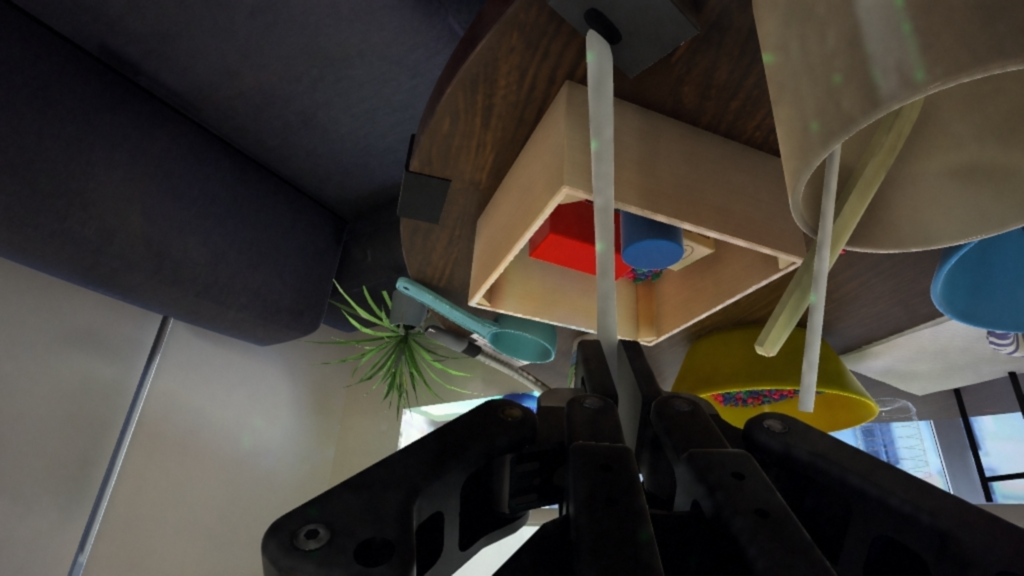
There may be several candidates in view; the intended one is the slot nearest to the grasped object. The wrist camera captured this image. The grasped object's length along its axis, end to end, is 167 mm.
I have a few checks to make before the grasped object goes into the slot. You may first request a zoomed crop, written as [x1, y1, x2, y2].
[470, 0, 680, 210]
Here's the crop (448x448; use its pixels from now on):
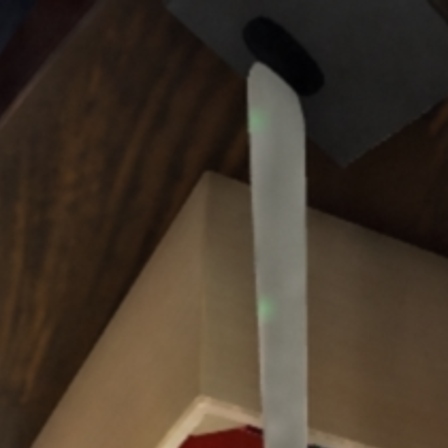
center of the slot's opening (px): (283, 57)
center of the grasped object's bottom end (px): (275, 82)
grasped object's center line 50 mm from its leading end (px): (281, 309)
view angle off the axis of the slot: 38°
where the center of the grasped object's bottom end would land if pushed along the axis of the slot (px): (275, 69)
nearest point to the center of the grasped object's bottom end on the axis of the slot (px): (284, 71)
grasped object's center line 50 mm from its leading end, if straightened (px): (276, 296)

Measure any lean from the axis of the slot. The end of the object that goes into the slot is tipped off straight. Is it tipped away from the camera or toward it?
toward

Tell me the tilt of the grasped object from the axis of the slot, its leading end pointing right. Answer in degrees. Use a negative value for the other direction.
-1

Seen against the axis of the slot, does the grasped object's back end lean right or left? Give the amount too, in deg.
right, 1°

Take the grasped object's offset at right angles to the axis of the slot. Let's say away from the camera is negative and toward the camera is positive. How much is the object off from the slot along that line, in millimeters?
-2.2 mm

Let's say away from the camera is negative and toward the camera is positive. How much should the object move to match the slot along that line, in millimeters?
+2.2 mm
